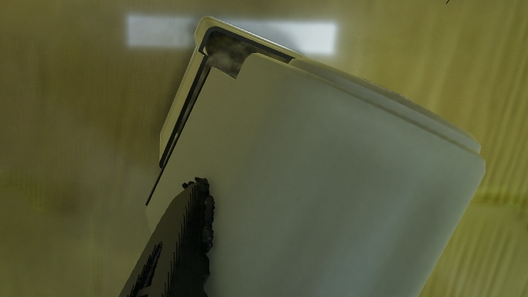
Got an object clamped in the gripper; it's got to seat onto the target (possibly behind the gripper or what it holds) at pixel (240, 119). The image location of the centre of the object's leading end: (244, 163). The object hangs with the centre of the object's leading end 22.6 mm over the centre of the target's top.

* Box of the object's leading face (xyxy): [143, 65, 336, 249]
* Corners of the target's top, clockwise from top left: (209, 22), (331, 72), (266, 201), (150, 166)
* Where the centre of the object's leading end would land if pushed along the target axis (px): (235, 134)
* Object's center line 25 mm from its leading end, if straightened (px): (257, 205)

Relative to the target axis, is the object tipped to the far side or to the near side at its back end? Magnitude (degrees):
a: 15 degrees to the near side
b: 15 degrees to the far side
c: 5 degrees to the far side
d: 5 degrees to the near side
d

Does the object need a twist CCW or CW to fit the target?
It needs a 5° twist CCW.

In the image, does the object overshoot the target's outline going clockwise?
Yes.

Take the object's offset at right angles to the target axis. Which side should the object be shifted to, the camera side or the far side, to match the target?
The camera side, 5.1 mm.

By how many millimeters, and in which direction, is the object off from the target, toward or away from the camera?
5.1 mm away from the camera

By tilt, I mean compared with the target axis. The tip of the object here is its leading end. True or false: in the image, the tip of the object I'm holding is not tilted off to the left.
False

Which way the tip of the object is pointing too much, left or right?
It points too much to the left.

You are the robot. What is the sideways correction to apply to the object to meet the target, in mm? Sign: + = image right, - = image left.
+3.5 mm
